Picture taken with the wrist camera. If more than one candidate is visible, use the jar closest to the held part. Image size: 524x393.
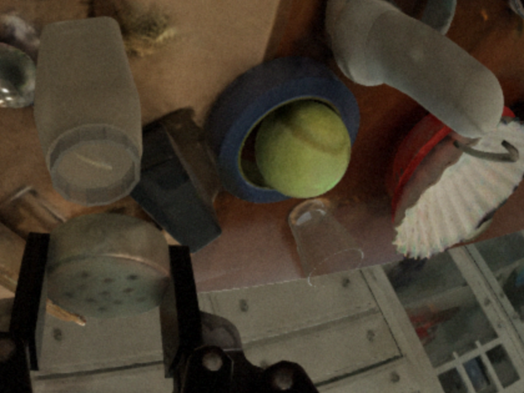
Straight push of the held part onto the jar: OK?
Not yet. Swing the held part's rear end 7° to the right, pivoting on its leading end. Then guide it straight on.
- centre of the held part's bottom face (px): (106, 250)
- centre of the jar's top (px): (96, 175)
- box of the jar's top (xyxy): [50, 139, 140, 206]
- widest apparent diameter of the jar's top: 90 px
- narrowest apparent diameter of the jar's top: 66 px
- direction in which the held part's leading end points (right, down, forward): [-0.05, -0.68, 0.73]
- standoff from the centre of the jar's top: 36.5 mm
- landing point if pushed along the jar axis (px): (96, 175)
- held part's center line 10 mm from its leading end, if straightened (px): (110, 275)
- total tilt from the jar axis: 8°
